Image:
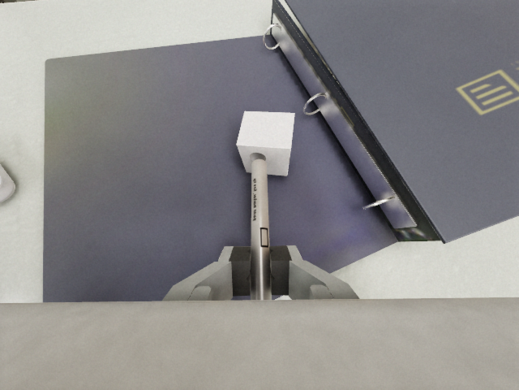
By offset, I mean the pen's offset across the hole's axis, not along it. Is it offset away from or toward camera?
Toward

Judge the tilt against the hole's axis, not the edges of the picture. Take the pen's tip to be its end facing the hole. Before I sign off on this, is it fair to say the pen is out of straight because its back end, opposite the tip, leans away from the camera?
No

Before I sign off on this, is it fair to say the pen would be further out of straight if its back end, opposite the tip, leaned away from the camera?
No

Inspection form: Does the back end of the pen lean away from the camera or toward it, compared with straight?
The back end leans 7° toward the camera.

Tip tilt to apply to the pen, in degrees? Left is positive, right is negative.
-9°

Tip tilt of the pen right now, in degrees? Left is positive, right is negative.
+9°

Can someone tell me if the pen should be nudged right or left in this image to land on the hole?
It should be nudged left.

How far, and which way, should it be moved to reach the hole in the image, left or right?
1.8 mm left
